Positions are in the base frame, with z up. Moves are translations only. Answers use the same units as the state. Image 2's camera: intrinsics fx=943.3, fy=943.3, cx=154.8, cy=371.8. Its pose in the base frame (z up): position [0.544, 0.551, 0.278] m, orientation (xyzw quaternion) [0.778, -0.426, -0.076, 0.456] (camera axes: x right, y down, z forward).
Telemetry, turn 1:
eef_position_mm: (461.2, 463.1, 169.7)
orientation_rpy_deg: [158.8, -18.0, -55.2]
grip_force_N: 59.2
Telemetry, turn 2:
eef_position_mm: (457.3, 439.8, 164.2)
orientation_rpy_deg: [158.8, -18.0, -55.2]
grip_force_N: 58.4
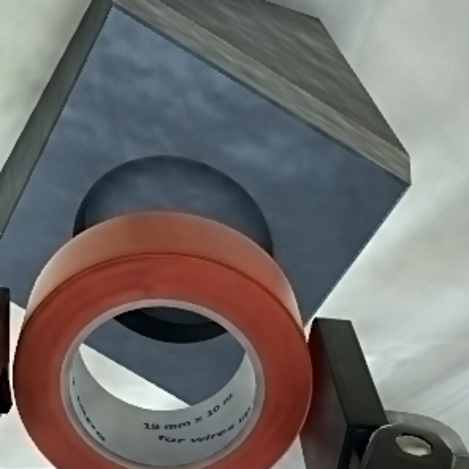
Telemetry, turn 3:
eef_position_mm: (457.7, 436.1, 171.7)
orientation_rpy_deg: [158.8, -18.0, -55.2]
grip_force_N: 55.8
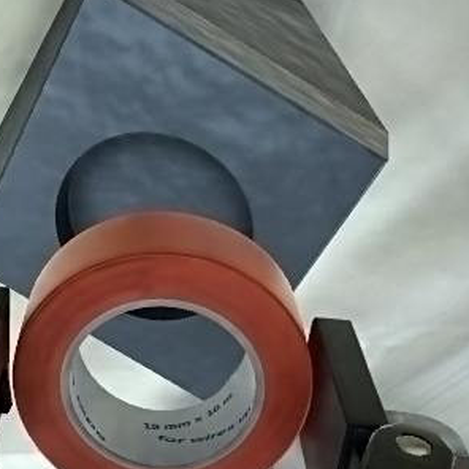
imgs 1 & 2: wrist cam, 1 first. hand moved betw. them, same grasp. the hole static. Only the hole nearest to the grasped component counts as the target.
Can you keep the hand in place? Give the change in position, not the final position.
(0.0, 0.0, 0.0)
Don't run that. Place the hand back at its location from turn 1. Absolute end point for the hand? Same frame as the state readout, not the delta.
(461.2, 463.1, 169.7)
